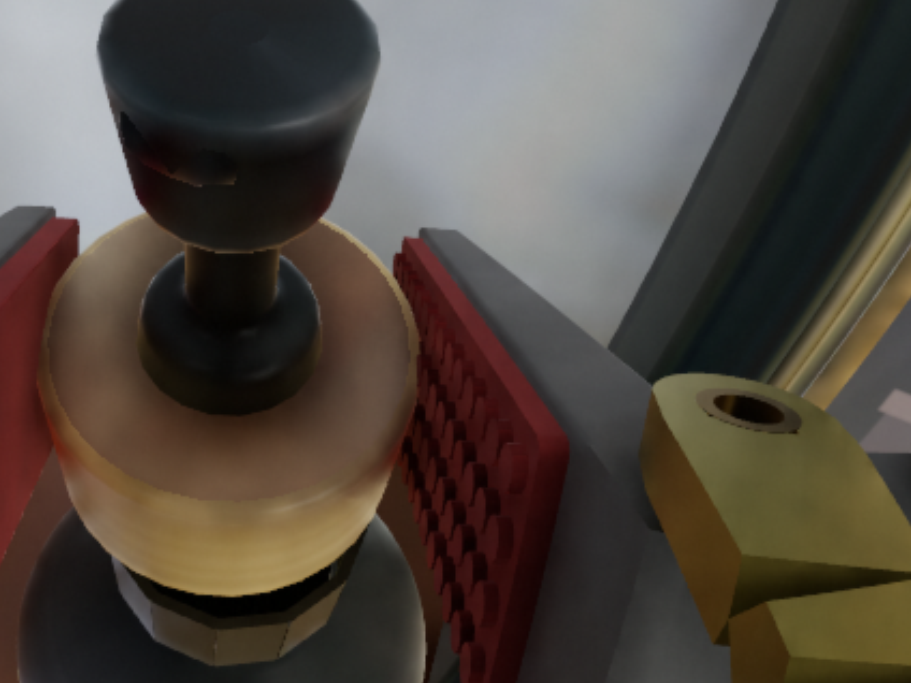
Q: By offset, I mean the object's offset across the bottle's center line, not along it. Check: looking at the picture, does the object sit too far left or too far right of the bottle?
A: Too far left
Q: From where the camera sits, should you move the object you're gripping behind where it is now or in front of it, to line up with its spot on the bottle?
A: In front
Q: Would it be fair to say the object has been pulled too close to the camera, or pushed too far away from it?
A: pushed
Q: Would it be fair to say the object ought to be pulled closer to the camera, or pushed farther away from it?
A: pulled
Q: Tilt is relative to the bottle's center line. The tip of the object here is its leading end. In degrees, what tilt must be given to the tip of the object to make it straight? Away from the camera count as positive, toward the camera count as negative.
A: +2°
